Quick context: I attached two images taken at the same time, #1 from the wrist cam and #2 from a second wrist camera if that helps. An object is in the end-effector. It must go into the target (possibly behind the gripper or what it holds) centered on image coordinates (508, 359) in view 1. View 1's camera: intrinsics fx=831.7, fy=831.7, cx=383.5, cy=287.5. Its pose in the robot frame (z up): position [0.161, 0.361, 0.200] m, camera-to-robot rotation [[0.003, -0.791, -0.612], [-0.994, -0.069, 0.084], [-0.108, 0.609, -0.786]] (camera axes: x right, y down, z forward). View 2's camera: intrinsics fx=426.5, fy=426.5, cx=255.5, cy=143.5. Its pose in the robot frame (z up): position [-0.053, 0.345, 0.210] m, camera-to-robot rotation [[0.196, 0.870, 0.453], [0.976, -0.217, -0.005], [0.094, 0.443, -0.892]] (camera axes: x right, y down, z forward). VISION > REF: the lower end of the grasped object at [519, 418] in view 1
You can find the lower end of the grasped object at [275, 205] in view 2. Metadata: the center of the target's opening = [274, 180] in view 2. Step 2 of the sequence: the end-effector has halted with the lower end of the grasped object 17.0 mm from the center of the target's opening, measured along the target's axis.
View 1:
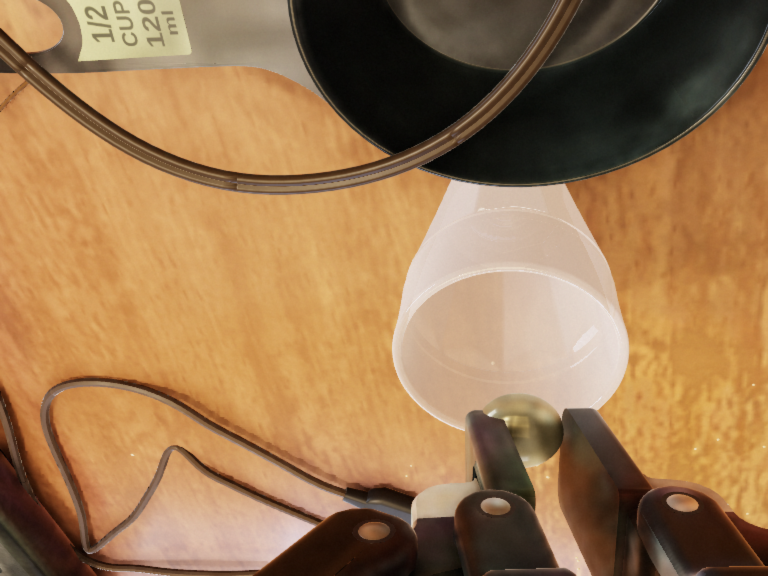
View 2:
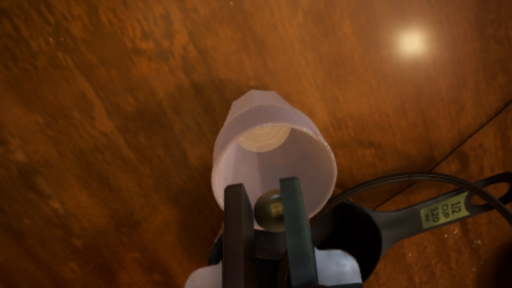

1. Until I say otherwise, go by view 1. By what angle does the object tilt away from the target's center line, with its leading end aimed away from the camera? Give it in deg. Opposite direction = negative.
+3.0
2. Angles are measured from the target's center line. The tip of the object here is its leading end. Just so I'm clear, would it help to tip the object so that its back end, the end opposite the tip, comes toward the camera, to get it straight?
No
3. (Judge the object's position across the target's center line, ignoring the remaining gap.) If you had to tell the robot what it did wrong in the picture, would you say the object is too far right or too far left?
I'd say it's too far right.
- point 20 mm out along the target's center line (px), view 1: [509, 427]
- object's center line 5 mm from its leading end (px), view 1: [519, 436]
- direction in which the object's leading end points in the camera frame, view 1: [0.13, -0.57, 0.81]
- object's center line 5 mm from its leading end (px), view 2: [277, 213]
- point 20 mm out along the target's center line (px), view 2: [282, 209]
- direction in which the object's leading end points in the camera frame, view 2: [-0.12, -0.48, 0.87]
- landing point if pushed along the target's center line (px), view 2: [269, 180]
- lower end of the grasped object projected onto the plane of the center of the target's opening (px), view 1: [517, 361]
